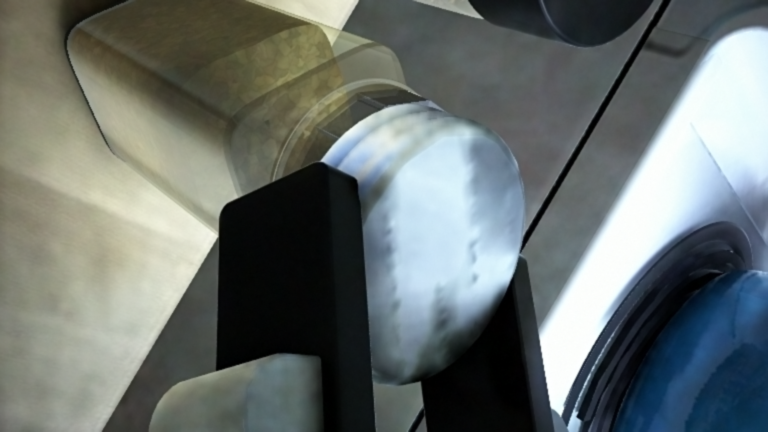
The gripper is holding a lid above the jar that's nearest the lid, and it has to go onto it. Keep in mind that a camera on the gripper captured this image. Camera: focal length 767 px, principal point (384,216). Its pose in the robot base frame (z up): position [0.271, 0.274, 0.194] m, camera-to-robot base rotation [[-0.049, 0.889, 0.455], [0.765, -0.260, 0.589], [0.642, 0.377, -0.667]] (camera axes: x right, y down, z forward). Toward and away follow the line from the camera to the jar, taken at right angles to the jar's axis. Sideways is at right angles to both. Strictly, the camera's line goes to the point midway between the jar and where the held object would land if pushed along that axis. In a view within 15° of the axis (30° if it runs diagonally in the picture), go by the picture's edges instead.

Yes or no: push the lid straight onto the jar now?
No. Tilt the lid's back end 5° down in the image, pivoting on its leading end. Shift the lid 5.6 mm up in the image and 8.8 mm away from the camera. Then push it straight on.
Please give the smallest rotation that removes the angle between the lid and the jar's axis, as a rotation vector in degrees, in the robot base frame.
[3, 5, 0]
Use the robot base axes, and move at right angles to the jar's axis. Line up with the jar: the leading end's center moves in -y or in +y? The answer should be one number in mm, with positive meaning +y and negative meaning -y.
10.4
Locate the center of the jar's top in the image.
(396,202)
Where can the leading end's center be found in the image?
(391,237)
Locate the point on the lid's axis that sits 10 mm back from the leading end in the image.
(436,257)
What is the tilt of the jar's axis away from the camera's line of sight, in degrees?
48°
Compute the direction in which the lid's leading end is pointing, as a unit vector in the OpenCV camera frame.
[-0.68, -0.29, 0.67]
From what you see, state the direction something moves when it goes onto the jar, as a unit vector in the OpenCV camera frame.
[-0.64, -0.38, 0.67]
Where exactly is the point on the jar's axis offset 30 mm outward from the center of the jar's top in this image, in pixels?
(522,272)
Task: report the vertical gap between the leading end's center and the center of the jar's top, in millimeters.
10.8 mm
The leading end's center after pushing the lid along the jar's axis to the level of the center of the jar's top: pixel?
(351,212)
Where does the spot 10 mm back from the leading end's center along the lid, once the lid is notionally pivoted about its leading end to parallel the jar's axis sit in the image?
(433,262)
